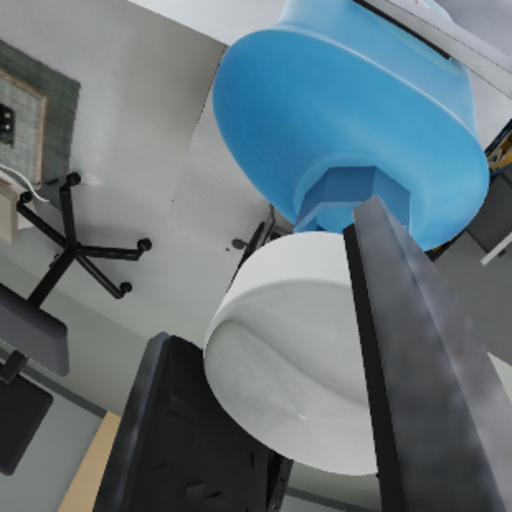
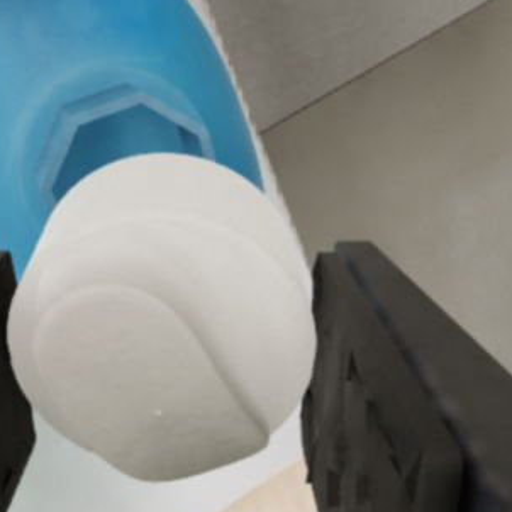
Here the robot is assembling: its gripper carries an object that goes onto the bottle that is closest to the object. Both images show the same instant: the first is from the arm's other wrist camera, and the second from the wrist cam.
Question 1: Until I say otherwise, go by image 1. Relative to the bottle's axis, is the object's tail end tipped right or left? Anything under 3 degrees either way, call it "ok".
right
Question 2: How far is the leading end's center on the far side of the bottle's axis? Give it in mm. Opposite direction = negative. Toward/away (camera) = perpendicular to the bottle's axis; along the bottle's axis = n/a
-4.6
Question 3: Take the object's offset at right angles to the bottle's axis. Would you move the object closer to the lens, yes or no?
No
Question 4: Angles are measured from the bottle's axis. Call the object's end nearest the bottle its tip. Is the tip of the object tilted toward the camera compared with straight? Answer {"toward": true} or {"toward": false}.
{"toward": false}
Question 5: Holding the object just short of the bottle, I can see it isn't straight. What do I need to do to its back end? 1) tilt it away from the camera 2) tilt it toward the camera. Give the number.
1
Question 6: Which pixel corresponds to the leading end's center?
(318, 312)
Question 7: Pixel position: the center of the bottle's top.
(352, 246)
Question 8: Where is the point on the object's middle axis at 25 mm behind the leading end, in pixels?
(302, 421)
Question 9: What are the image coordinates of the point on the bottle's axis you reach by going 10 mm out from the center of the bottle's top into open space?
(345, 281)
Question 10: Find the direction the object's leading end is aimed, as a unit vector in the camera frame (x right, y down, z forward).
[0.15, -0.32, 0.93]
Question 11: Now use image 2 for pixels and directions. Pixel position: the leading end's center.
(168, 285)
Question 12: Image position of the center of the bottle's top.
(135, 194)
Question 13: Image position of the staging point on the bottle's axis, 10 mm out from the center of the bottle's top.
(150, 211)
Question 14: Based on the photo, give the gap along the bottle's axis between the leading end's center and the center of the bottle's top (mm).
22.3 mm
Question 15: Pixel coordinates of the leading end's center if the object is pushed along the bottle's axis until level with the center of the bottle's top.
(133, 236)
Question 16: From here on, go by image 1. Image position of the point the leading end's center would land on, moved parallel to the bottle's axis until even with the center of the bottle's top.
(339, 227)
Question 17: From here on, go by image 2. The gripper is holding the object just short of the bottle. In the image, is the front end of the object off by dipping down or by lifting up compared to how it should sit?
up
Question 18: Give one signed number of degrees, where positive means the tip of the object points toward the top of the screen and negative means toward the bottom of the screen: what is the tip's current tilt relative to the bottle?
10
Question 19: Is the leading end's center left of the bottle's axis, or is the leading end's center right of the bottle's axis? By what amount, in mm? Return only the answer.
left, 0.7 mm
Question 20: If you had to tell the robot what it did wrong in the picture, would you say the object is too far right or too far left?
I'd say it's too far left.
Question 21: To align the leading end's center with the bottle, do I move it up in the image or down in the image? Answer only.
up
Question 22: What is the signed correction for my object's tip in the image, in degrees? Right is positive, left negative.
-16°
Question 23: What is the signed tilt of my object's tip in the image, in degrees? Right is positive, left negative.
16°
